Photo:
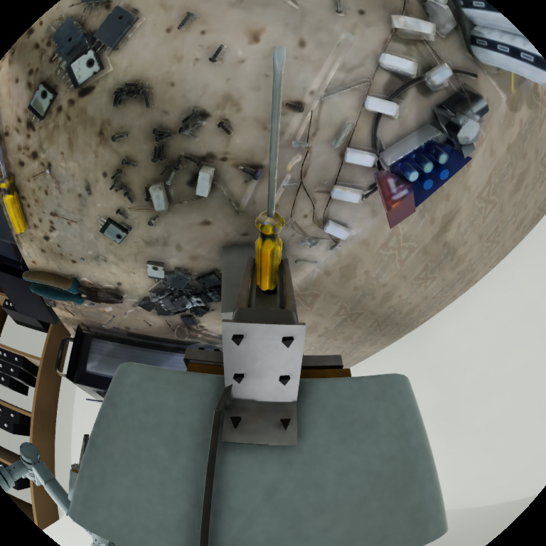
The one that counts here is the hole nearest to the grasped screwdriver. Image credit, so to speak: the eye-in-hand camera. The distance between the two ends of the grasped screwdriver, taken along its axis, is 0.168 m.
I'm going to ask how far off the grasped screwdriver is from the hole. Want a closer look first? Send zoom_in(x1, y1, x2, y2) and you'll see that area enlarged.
zoom_in(200, 200, 320, 320)
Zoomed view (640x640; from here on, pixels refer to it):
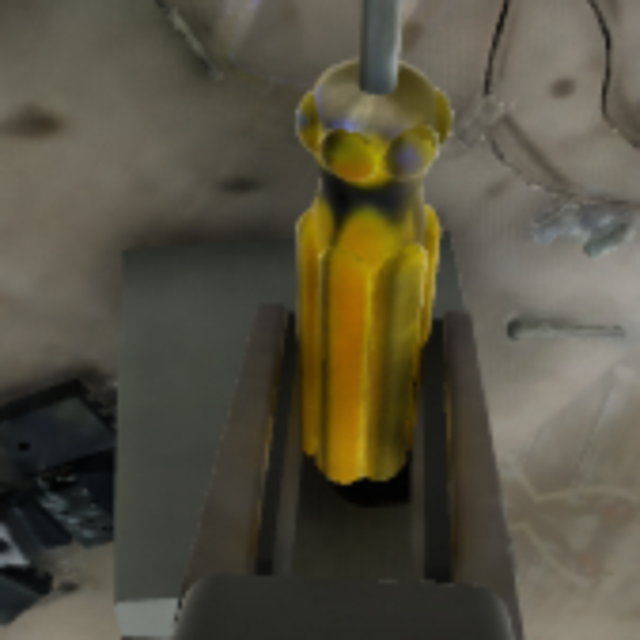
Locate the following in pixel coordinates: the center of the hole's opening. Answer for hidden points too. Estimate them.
(380, 452)
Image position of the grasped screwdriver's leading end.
(357, 446)
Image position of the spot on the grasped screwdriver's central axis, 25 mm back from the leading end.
(362, 340)
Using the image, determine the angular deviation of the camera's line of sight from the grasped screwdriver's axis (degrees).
37°
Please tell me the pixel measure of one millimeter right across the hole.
6.0
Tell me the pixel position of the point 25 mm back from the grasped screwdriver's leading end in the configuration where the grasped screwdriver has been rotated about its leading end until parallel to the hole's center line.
(359, 342)
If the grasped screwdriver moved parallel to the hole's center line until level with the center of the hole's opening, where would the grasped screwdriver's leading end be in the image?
(356, 479)
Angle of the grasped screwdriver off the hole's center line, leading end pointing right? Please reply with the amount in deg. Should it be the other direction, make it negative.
-1
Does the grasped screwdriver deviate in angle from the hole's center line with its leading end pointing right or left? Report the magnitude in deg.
left, 1°
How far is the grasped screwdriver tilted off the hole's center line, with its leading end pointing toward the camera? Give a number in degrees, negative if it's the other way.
1
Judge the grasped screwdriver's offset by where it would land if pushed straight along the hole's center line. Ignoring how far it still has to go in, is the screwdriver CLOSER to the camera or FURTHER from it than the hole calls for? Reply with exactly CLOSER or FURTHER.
CLOSER
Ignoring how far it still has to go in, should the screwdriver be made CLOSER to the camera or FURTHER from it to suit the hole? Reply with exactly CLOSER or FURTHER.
FURTHER
